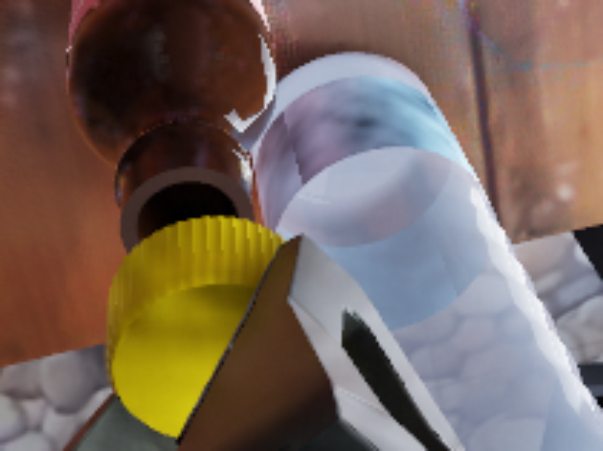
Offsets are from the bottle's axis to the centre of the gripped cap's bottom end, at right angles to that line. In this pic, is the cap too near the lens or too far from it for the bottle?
Too near

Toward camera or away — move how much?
10.1 mm away from the camera.

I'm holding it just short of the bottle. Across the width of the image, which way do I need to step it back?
To the left.

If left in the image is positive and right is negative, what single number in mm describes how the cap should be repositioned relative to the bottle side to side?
+2.4 mm

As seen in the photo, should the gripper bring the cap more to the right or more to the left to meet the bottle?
It should bring it more to the left.
